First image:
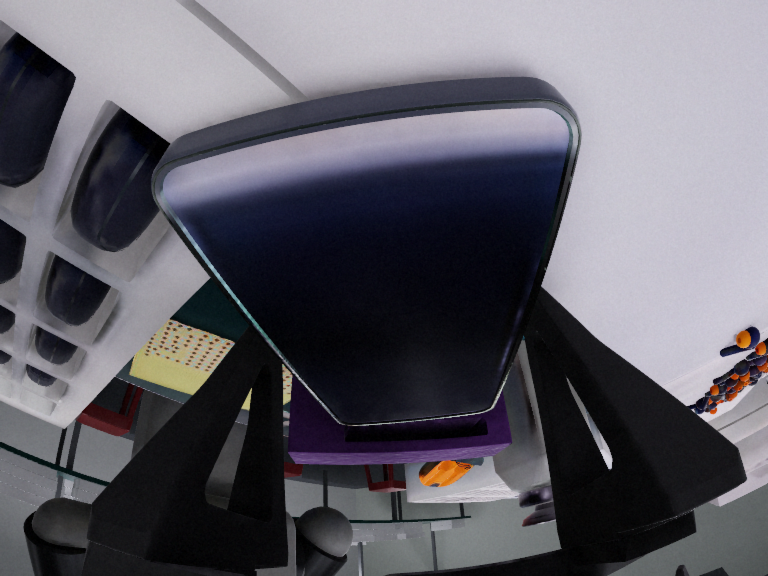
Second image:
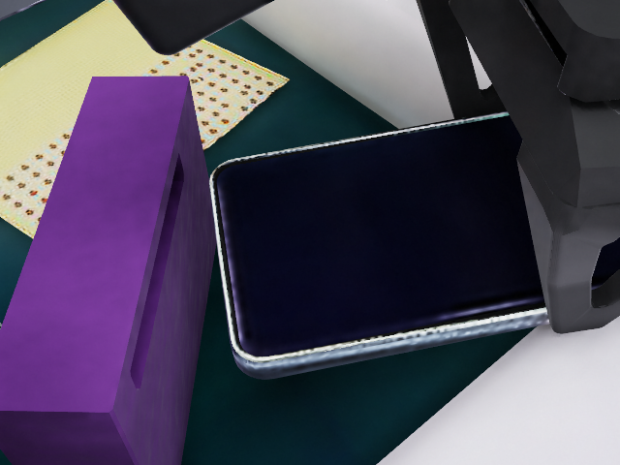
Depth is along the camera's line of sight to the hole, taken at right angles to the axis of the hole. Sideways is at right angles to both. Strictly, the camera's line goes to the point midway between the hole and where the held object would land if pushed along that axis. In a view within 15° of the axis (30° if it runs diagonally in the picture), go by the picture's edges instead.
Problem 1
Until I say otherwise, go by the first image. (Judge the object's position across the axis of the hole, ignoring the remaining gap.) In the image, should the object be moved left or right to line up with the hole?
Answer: Right
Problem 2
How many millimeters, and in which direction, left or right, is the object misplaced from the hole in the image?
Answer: 5.3 mm, left
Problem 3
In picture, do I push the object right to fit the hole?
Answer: Yes
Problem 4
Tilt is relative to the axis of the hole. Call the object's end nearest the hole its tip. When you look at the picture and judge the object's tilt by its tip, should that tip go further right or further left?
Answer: The tip should go further left.
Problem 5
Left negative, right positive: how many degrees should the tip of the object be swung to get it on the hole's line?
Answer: -10°
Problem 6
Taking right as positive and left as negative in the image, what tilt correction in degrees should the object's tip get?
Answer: -10°
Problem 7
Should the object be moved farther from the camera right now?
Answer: No
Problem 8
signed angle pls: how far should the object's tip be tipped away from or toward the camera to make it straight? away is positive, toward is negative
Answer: -8°
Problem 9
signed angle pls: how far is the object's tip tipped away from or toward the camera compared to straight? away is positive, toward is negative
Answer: +8°
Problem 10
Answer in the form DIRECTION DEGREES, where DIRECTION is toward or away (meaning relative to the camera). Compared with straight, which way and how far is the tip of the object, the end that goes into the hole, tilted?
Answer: away 8
